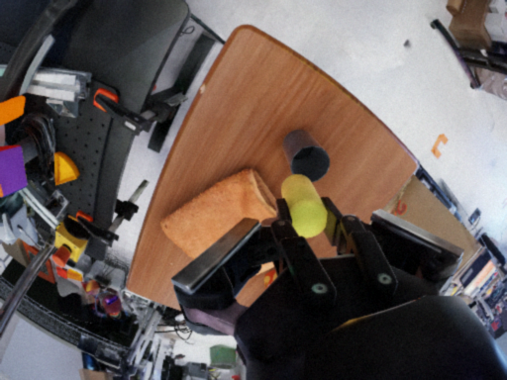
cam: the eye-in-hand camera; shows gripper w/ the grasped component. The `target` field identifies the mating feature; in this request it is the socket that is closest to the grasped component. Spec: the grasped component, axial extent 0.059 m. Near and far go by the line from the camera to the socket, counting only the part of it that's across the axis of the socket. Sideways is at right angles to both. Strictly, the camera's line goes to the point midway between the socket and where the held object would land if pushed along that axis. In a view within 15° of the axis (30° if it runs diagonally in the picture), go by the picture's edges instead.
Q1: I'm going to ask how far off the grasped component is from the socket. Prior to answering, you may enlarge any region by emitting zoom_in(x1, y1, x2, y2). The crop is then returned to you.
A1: zoom_in(200, 120, 340, 260)
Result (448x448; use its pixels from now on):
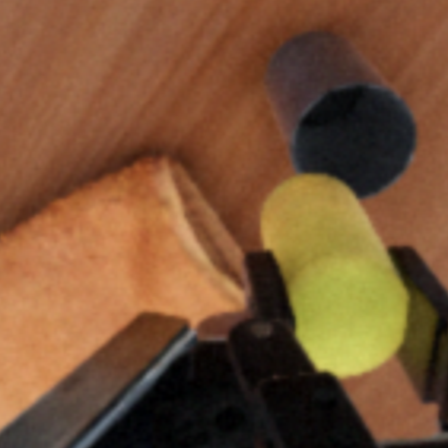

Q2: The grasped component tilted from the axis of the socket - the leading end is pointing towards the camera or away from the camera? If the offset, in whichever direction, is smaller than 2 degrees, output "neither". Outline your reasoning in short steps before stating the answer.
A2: If it were straight, the grasped component would be seen about 34° from end-on
It's seen about 23° from end-on
Its rear end leans 34 - 23 = 11° towards the camera, so its leading end points away from the camera
=> away

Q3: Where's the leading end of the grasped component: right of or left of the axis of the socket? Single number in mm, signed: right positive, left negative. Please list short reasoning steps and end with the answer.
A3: Leading end at [311, 221], socket at [355, 144]
Gap along the axis ≈ 34.4 mm
Pushed straight in, it lands at [290, 167]
Its miss has a component of 68.1 px left
Scale that way ≈ 3.01 px/mm
Offset = 68.1 / 3.01 = 22.6 mm
=> -22.6
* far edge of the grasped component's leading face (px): [331, 262]
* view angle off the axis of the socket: 30 degrees
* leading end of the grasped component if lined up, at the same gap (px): [384, 195]
